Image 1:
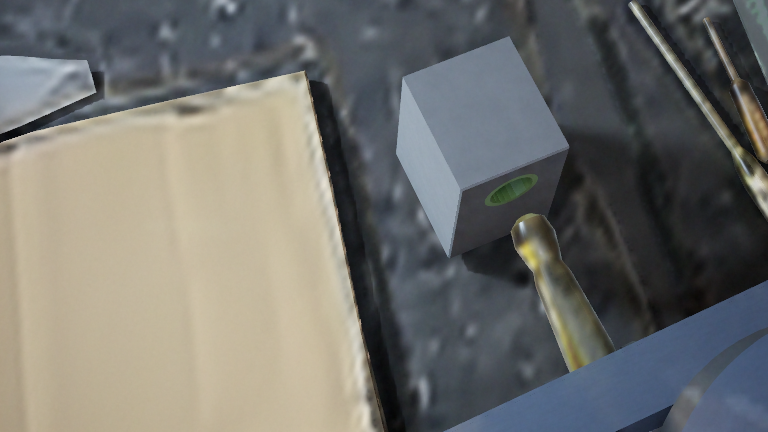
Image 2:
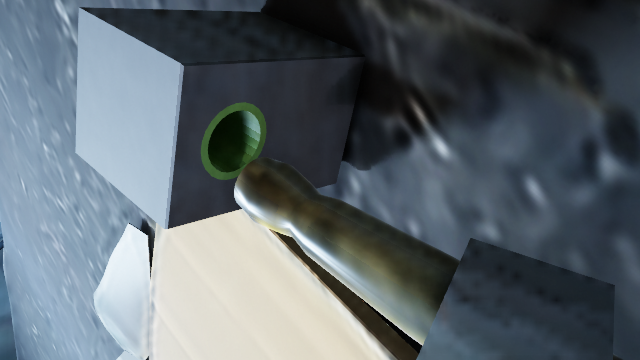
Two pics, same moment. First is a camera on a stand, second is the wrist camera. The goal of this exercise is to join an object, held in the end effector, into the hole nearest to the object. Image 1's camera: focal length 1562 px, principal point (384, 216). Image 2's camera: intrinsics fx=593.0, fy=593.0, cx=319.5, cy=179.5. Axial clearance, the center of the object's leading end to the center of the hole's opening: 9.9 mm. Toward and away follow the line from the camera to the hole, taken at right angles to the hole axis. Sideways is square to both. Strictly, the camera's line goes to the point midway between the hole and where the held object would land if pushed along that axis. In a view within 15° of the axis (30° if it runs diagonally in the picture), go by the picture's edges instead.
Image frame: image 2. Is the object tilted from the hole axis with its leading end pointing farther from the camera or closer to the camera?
Closer
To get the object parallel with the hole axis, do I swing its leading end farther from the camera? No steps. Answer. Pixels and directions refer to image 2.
Yes
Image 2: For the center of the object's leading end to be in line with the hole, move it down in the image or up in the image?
Up
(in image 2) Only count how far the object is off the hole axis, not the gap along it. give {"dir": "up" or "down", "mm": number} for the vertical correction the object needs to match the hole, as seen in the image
{"dir": "up", "mm": 3.9}
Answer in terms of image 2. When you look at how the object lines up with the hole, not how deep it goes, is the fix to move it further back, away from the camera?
Yes
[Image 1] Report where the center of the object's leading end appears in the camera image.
(524, 217)
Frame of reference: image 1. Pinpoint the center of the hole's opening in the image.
(511, 190)
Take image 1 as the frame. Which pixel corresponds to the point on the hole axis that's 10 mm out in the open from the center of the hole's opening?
(528, 222)
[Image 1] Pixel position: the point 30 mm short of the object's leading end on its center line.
(573, 323)
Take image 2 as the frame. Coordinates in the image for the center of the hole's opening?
(235, 142)
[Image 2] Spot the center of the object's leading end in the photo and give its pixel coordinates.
(247, 177)
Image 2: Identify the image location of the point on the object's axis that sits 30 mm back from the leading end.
(388, 270)
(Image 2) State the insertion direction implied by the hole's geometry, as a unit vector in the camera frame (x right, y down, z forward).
[-0.70, -0.42, 0.58]
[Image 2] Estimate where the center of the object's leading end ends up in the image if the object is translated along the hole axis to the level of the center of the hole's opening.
(212, 153)
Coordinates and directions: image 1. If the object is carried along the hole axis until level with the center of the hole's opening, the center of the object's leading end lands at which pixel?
(507, 184)
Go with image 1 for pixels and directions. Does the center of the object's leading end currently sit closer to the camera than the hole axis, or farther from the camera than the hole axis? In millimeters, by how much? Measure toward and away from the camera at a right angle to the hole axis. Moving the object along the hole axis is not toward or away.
Closer, 5.0 mm
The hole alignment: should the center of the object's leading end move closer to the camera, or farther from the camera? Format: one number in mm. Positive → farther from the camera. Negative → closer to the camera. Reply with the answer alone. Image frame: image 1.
5.0
